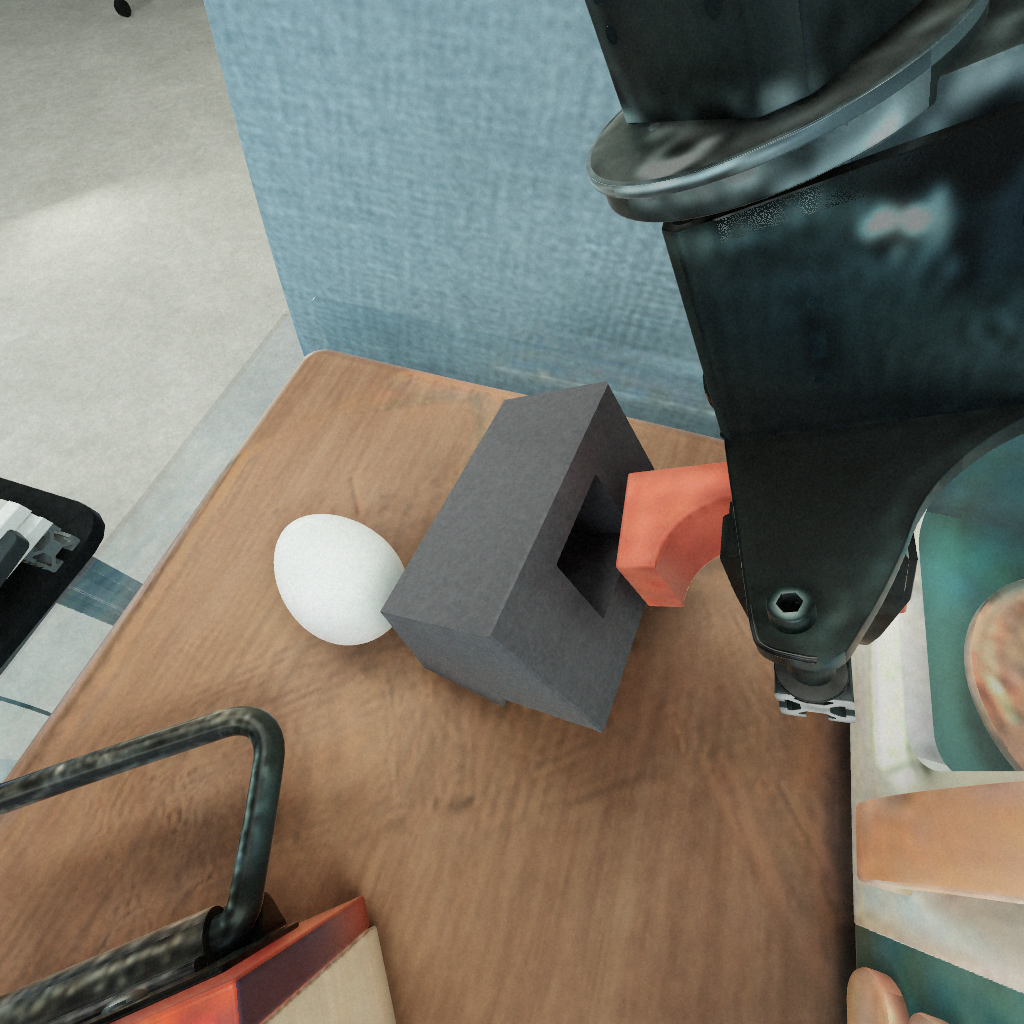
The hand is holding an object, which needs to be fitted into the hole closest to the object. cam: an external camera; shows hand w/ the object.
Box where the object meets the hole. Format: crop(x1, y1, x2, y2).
crop(510, 420, 780, 690)
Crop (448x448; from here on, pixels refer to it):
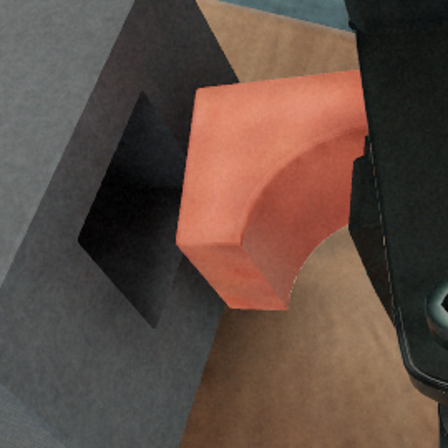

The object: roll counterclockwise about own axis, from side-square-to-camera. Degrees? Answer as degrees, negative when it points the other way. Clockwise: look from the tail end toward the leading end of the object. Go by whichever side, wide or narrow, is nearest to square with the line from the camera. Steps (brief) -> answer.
Across its leading end, its midline runs from (203, 279) to (220, 128)
Square to the camera, that would run from (217, 285) to (207, 116)
So it's rolled about 28° clockwise
So: -28

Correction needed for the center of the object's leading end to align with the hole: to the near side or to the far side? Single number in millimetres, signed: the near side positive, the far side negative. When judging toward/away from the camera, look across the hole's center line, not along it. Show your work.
Leading end at (212, 200), hole at (148, 211)
Gap along the axis ≈ 6.7 mm
Pushed straight in, it lands at (177, 199)
Its miss has a component of 28.5 px to the far side
Scale that way ≈ 3.01 px/mm
Offset = 28.5 / 3.01 = 9.5 mm
So: +9.5

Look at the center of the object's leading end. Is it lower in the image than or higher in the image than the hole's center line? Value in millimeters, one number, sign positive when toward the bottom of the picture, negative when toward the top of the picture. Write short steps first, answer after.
Leading end at (212, 200), hole at (148, 211)
Gap along the axis ≈ 6.7 mm
Pushed straight in, it lands at (177, 199)
Its miss has a component of 14.1 px toward the top of the picture
Scale that way ≈ 5.81 px/mm
Offset = 14.1 / 5.81 = 2.4 mm
So: -2.4

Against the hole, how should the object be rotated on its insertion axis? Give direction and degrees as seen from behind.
Clockwise 8°

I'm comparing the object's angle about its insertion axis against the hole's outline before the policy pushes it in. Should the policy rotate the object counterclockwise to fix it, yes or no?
No.

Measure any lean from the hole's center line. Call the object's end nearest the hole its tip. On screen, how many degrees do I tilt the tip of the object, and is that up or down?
5°, up

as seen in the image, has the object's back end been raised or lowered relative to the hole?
it's been raised.

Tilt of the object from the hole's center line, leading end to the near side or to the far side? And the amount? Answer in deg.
near side, 8°

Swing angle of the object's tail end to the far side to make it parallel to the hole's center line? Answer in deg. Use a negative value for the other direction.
-8

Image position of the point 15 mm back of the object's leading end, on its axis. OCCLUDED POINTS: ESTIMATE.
(302, 197)

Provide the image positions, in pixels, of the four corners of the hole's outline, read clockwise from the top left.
(142, 88), (207, 187), (155, 331), (76, 240)

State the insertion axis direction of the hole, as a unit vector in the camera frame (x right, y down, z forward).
[-0.75, -0.01, 0.66]

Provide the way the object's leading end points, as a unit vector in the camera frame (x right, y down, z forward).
[-0.84, 0.07, 0.54]

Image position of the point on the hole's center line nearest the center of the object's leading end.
(184, 213)
